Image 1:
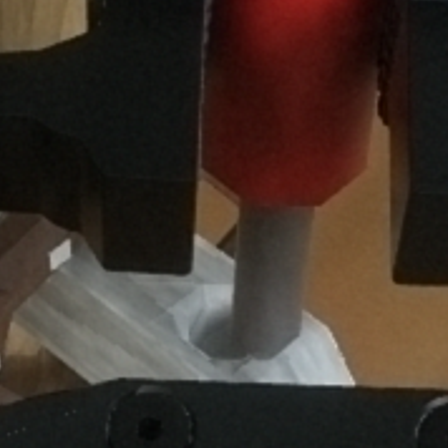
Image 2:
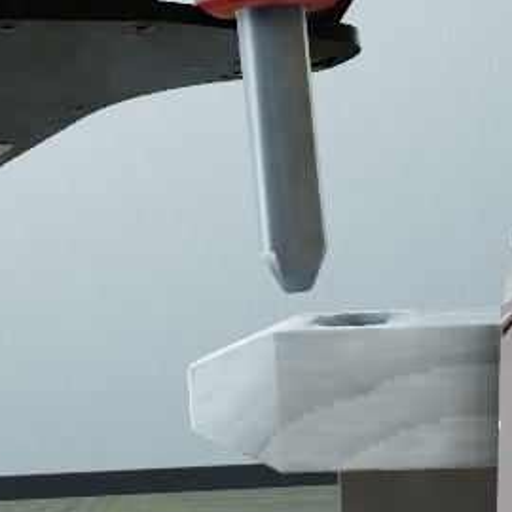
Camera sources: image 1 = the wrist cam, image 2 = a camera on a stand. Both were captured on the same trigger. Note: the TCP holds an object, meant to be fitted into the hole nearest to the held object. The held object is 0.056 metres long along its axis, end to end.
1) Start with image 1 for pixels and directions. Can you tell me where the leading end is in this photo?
[263, 350]

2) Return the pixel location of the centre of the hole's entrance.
[226, 321]

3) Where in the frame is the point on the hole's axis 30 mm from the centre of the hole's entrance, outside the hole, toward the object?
[248, 72]

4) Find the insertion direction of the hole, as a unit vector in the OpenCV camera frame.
[-0.05, 0.77, 0.63]

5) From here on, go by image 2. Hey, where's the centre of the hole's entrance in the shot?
[362, 319]

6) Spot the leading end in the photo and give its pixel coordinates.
[298, 292]

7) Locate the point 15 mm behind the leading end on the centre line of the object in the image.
[282, 133]

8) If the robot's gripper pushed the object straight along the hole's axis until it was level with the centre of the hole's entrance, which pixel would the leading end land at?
[300, 319]

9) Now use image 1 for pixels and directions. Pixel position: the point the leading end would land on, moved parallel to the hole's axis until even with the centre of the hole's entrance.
[261, 369]

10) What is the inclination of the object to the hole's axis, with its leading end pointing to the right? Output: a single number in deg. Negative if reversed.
1

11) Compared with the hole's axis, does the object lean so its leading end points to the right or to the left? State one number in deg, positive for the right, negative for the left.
1

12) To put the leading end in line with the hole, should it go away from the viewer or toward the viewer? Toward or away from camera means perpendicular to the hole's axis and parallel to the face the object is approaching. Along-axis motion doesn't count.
Away

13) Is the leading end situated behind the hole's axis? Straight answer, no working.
No

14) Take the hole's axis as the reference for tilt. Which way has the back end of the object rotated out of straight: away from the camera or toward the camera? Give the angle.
Toward the camera, 6°

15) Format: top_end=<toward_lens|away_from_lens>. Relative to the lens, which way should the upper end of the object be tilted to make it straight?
top_end=away_from_lens

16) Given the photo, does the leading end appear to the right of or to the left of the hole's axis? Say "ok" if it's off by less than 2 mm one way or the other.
Right

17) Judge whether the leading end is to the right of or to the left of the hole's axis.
Right

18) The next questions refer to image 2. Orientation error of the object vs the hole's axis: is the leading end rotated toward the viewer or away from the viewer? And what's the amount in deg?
6° toward

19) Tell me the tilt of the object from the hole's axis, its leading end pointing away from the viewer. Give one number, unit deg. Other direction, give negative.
-6

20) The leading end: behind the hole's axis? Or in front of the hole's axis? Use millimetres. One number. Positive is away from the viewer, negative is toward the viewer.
3.1

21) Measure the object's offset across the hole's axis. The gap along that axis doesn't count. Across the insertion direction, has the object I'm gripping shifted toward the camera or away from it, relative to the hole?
It has shifted away from the camera.
